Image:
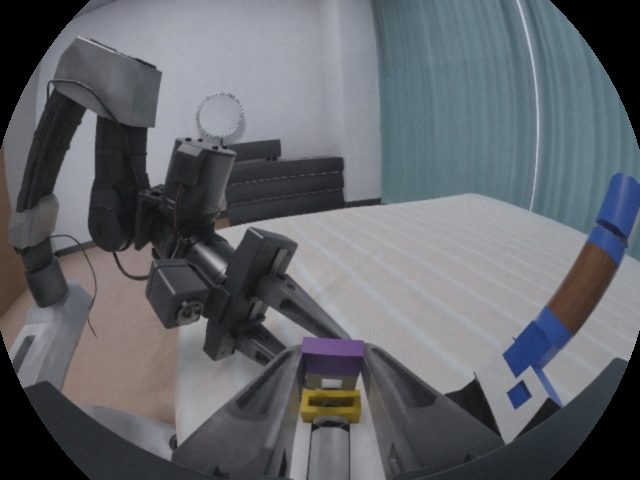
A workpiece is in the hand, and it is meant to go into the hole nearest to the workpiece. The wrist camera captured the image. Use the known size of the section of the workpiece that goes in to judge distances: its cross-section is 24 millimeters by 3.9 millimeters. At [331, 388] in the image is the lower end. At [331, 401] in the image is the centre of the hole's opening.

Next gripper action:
Tilt the workpiece's top 7° farther from the camera, pivoting on its lower end. Turn it 4° counterclockwise, as seen from its top. Shift the workpiece 4 mm closer to the camera. Then push it straight in.
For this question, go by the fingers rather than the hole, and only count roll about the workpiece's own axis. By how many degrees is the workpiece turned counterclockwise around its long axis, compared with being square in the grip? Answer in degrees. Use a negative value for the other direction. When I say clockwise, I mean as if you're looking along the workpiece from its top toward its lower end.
-6
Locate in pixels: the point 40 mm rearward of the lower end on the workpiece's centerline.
[332, 349]
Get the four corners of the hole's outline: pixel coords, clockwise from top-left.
[308, 396], [354, 396], [354, 406], [307, 405]
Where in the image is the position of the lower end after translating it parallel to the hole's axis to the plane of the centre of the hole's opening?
[331, 395]
